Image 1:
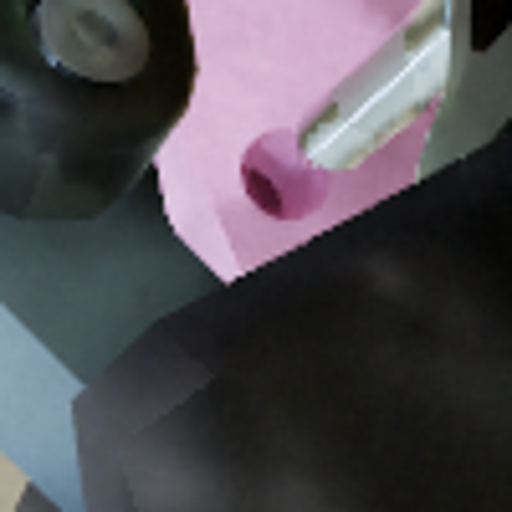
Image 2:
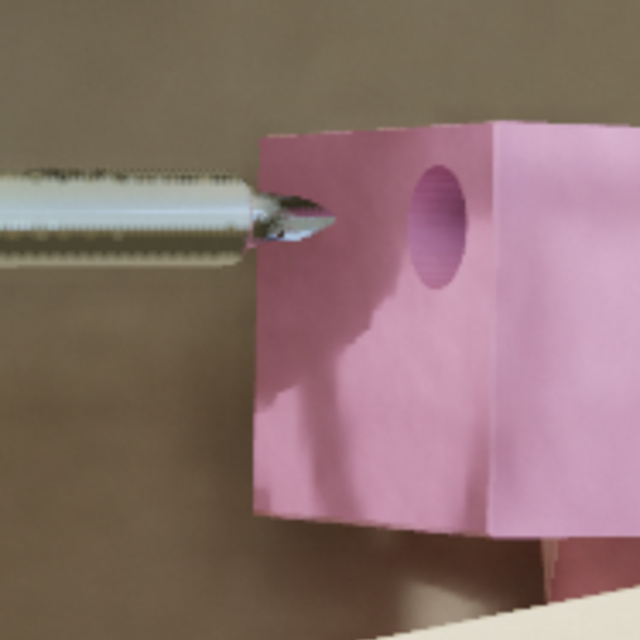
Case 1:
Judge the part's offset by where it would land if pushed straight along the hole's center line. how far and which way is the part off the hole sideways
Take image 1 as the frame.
2.3 mm left
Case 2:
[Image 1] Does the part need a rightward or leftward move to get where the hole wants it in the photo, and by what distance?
Rightward, 2.3 mm
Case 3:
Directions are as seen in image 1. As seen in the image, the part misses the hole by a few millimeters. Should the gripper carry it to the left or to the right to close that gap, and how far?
To the right, 2.3 mm
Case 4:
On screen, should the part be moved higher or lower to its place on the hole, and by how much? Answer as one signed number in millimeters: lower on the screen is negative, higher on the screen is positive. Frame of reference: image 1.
+1.9 mm
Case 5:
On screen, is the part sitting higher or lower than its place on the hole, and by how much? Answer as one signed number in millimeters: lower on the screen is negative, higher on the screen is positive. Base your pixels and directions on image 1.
-1.9 mm
